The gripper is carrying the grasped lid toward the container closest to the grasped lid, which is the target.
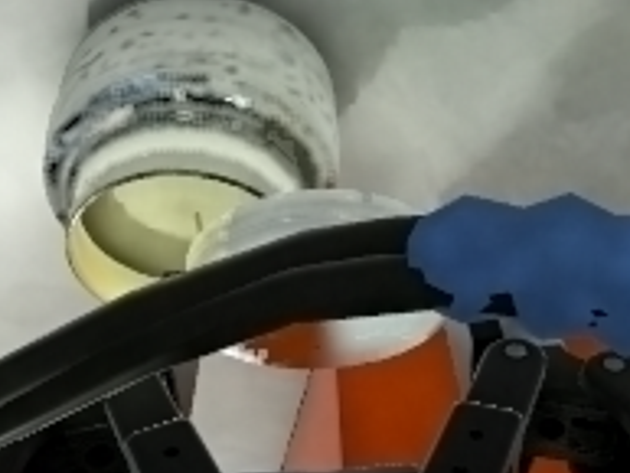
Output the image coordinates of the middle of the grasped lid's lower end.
[318, 267]
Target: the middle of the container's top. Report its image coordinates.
[182, 258]
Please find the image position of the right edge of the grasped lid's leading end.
[447, 268]
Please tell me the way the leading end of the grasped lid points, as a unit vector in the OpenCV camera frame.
[-0.04, -0.87, 0.49]
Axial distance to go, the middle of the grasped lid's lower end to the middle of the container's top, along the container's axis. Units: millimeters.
4.8 mm
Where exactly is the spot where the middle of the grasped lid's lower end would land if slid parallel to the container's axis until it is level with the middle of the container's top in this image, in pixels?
[317, 252]
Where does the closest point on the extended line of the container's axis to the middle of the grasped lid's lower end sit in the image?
[181, 273]
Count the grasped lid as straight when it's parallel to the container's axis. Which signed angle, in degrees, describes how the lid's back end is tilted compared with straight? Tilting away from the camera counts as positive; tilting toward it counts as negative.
+8°
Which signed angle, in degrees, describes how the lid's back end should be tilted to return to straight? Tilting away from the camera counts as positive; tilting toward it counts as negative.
-8°
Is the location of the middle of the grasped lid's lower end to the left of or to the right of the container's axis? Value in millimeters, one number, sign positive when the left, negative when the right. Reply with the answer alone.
-32.9
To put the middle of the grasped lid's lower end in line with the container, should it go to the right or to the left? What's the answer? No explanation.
Left
